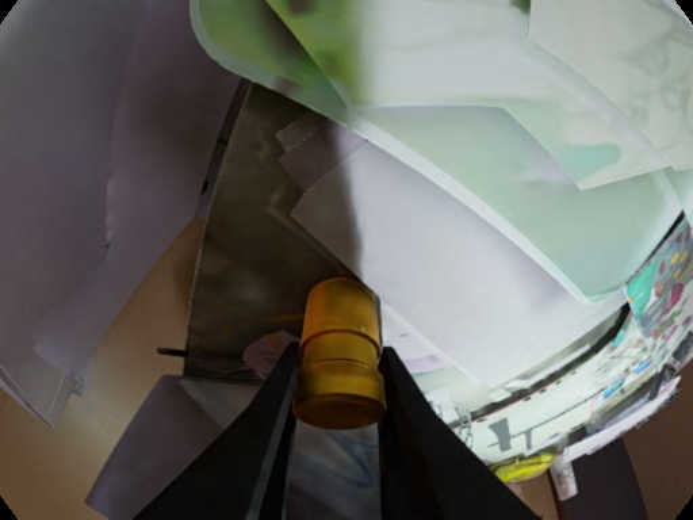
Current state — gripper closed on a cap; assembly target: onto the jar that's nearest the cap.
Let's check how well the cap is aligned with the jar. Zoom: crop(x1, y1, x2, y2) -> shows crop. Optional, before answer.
crop(280, 320, 420, 460)
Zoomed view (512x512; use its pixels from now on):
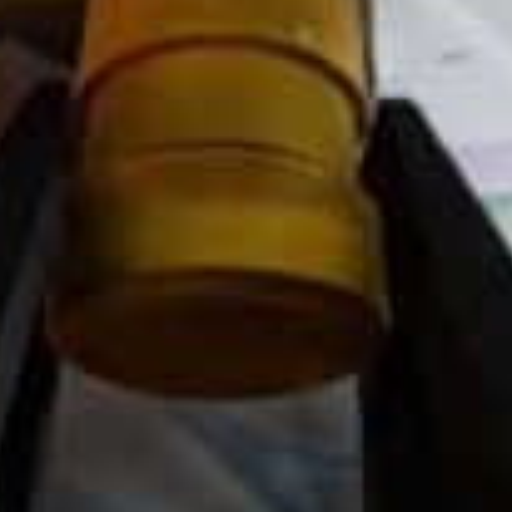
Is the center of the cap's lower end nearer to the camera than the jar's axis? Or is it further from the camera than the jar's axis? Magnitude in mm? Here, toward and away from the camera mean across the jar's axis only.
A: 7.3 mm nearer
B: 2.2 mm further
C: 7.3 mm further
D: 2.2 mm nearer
B
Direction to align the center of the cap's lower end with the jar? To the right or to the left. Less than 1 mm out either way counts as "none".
none
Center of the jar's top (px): (219, 218)
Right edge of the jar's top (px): (361, 218)
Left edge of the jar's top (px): (77, 213)
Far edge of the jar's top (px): (218, 281)
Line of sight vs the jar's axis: 59°
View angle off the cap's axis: 60°
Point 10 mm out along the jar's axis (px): (217, 319)
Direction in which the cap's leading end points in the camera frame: [0.00, -0.58, 0.82]
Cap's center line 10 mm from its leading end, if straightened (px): (216, 335)
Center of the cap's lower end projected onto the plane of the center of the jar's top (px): (218, 230)
